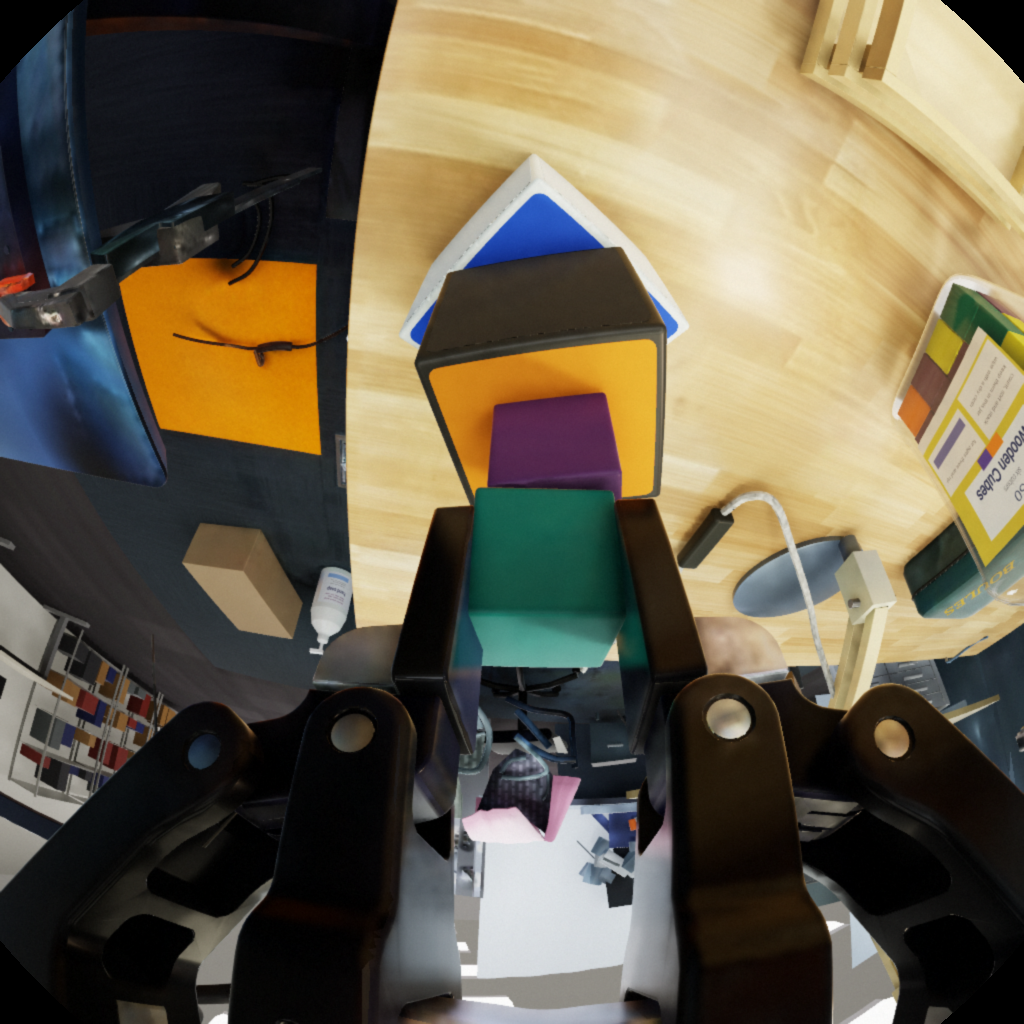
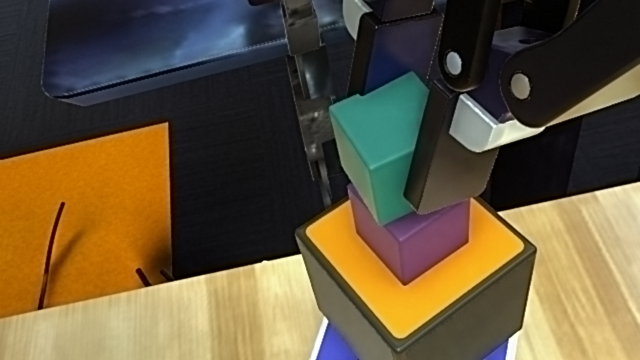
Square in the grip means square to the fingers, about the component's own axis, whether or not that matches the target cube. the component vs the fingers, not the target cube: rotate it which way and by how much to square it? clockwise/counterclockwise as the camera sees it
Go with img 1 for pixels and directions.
counterclockwise, 5.4°
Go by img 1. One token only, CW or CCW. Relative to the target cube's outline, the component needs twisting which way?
CCW
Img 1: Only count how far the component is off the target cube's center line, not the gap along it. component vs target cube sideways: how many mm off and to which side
3.8 mm, left
